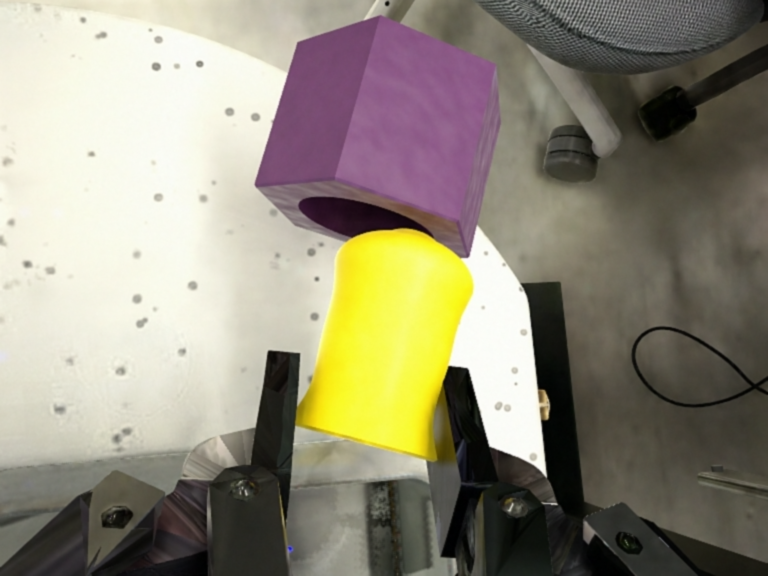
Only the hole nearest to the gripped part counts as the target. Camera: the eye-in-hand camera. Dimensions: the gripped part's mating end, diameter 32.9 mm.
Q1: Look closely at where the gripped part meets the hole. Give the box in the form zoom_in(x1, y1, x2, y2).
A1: zoom_in(190, 100, 660, 570)
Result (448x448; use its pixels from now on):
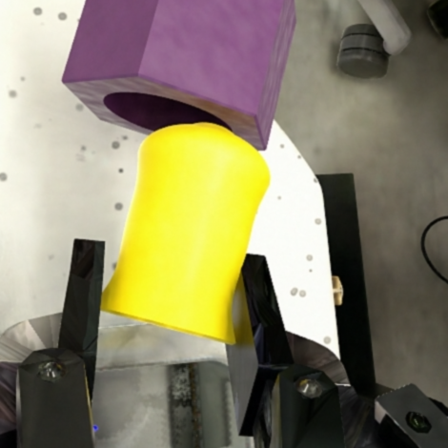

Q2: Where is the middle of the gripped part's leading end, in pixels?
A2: (213, 128)

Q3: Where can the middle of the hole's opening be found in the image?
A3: (167, 118)

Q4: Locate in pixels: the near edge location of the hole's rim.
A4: (170, 98)

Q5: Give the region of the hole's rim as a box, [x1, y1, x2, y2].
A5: [103, 92, 232, 141]

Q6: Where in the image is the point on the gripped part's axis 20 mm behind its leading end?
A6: (194, 204)

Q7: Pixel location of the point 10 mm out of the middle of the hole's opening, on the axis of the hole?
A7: (158, 154)

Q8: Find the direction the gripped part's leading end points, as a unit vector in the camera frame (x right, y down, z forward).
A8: [0.25, -0.94, 0.23]

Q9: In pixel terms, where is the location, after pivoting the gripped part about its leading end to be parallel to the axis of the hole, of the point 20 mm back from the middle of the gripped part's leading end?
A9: (194, 205)

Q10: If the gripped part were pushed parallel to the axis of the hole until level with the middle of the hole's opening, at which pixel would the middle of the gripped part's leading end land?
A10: (215, 120)

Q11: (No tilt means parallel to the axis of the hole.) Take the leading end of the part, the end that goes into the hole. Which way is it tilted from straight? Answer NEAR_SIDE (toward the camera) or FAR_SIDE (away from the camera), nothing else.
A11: FAR_SIDE

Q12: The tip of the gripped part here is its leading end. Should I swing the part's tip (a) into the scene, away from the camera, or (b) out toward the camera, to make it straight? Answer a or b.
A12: b

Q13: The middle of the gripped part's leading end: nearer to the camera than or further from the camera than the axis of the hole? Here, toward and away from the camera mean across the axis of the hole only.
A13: Nearer

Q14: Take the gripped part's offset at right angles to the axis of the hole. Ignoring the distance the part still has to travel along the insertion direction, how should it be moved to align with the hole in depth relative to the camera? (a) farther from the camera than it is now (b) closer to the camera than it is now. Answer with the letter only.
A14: a

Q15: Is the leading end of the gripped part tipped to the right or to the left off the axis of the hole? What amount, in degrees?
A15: 0°
